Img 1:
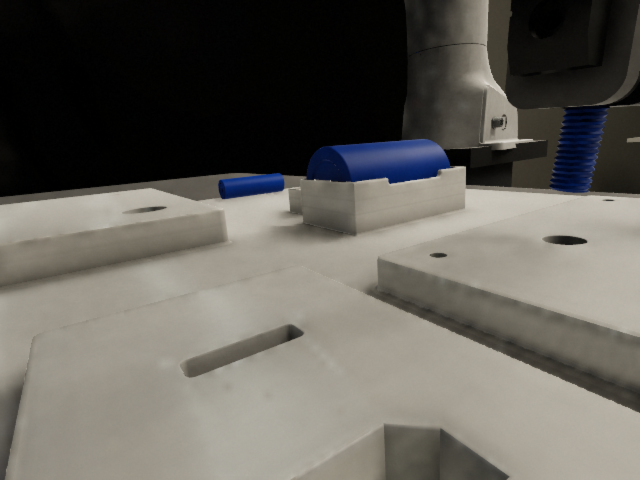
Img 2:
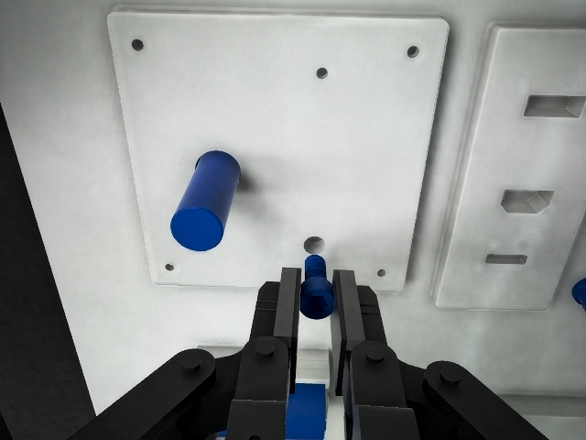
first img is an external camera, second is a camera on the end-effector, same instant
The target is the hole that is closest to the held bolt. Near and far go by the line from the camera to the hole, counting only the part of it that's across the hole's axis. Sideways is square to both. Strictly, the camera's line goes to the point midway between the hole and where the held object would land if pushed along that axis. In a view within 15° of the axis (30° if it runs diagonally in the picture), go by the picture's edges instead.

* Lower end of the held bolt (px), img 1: [568, 189]
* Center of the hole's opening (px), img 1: [563, 239]
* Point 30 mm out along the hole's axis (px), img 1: [576, 106]
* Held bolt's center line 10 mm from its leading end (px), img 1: [578, 144]
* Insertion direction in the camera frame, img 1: [0.07, 0.97, 0.24]
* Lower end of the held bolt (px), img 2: [315, 263]
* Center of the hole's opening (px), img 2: [314, 245]
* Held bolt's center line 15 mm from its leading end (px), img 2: [315, 283]
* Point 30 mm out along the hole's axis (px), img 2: [315, 293]
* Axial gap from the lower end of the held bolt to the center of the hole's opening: 12.0 mm
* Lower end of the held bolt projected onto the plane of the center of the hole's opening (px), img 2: [314, 245]
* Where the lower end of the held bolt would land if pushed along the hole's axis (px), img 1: [564, 239]

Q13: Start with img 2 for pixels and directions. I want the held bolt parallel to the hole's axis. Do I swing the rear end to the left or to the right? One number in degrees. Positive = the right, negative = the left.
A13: -1

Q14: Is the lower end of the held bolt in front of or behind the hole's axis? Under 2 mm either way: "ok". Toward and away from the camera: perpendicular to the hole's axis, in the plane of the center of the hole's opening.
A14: ok

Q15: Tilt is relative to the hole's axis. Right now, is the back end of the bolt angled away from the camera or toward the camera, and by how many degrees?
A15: Toward the camera, 7 degrees

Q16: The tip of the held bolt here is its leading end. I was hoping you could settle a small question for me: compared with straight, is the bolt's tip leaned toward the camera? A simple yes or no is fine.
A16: No
